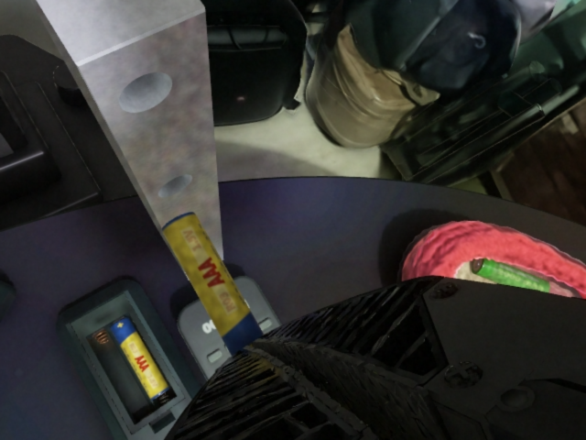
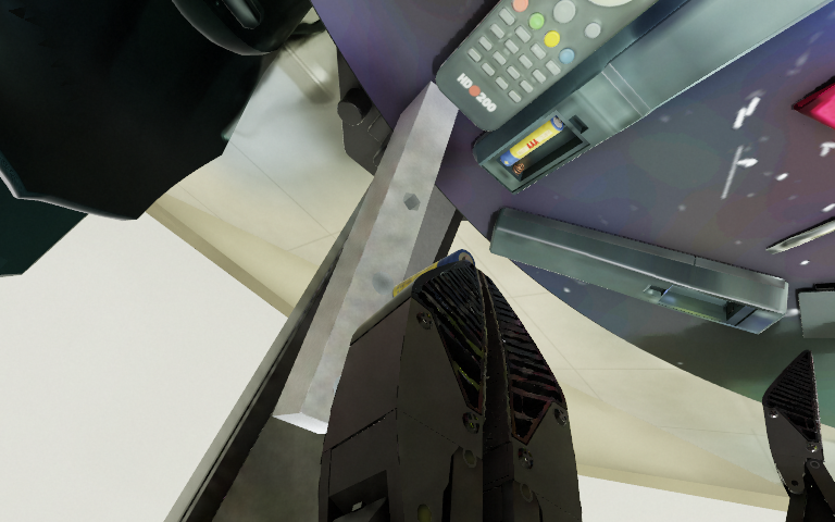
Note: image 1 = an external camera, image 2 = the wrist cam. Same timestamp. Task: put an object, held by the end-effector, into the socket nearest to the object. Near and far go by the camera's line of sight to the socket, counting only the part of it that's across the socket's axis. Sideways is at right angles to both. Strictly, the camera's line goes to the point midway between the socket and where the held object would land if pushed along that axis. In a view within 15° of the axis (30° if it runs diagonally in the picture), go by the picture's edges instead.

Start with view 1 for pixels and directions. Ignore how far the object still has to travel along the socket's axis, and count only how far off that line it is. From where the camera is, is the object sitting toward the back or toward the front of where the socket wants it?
front
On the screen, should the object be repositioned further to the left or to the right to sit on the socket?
It should be repositioned further to the right.
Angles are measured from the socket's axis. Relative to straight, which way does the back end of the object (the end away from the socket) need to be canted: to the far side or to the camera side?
Camera side
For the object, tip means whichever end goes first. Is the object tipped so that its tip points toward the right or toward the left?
Its tip points toward the right.
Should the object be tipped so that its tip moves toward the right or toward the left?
Its tip should move toward the left.
